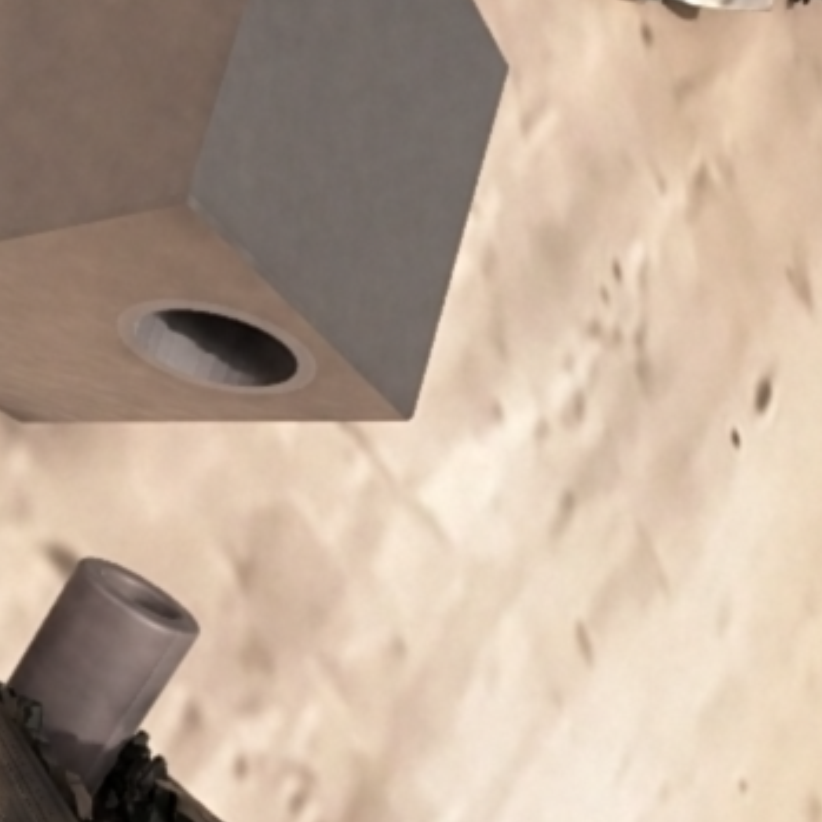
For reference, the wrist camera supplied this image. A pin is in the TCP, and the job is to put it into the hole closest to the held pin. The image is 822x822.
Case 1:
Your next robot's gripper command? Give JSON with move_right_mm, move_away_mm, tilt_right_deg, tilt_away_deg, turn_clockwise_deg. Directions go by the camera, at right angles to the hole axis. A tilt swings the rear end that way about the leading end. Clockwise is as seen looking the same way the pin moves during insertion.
{"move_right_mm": 0.0, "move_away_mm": -0.5, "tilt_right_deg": 15, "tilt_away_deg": -23, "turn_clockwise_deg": 0}

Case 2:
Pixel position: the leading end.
[141, 593]

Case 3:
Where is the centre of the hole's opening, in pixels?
[214, 350]

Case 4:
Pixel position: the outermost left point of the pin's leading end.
[81, 556]

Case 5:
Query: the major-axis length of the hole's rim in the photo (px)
168

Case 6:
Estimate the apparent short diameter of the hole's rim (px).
67

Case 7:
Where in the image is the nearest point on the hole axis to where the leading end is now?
[142, 592]

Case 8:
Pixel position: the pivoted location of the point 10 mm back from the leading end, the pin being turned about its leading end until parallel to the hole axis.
[111, 694]

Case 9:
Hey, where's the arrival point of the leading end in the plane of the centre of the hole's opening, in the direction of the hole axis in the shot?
[214, 352]
